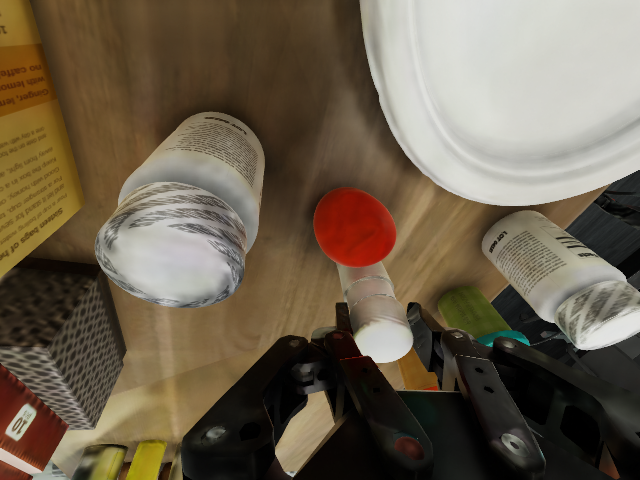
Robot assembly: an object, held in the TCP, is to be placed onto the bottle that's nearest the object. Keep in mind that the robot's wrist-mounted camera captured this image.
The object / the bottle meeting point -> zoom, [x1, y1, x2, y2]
[320, 280, 420, 380]
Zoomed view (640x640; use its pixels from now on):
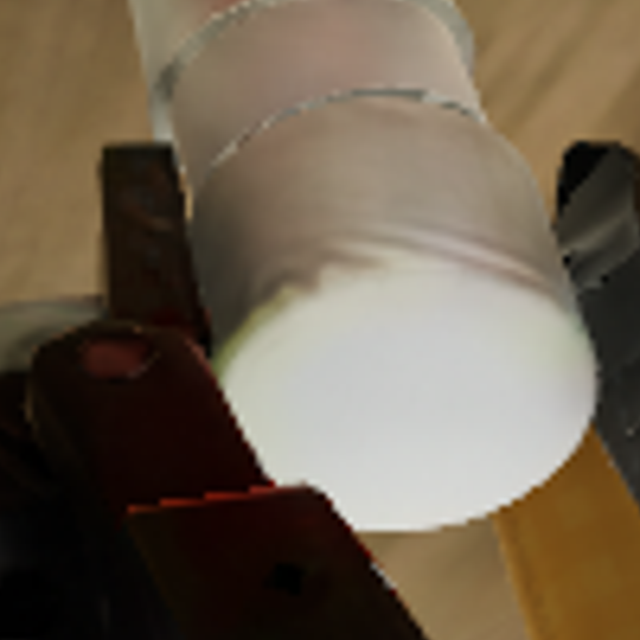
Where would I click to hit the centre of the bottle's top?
(346, 191)
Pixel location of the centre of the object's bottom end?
(362, 234)
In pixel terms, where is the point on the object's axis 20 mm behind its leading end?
(405, 413)
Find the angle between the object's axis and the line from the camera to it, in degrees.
46°
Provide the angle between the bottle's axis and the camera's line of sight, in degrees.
56°
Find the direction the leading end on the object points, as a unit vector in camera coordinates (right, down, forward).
[0.01, -0.49, 0.87]
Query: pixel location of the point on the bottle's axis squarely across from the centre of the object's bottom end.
(363, 244)
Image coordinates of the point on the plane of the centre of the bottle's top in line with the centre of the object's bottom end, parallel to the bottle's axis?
(345, 181)
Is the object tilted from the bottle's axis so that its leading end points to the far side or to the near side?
far side
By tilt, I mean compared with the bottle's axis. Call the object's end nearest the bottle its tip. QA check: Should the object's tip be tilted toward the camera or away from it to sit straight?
The tip should be tilted 11° toward the camera.
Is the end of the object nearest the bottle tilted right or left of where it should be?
right
